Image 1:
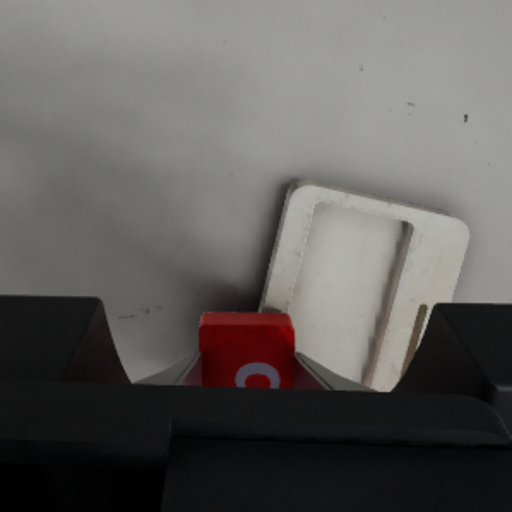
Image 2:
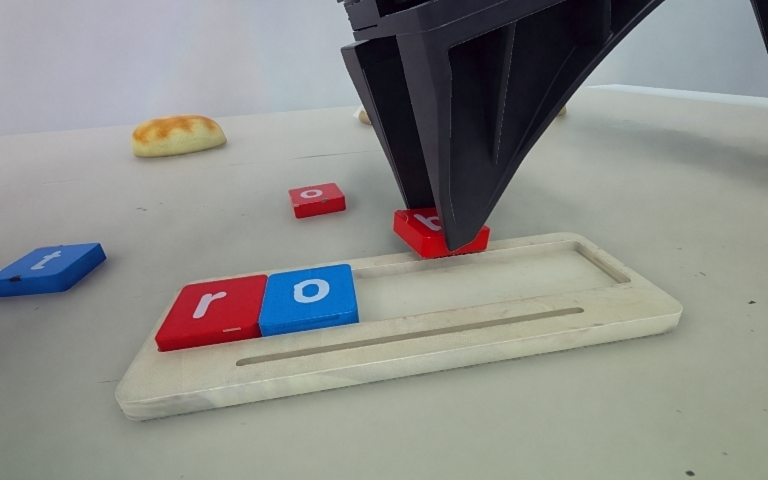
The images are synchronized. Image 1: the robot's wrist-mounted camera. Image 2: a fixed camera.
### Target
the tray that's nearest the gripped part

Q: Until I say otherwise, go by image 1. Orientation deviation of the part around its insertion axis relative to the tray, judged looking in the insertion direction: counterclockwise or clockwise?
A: counterclockwise

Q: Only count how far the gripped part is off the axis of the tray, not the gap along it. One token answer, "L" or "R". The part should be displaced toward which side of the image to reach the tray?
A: R

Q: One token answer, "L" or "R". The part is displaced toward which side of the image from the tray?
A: L

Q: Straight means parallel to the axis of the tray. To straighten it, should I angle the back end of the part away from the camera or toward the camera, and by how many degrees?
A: Away from the camera, 7 degrees
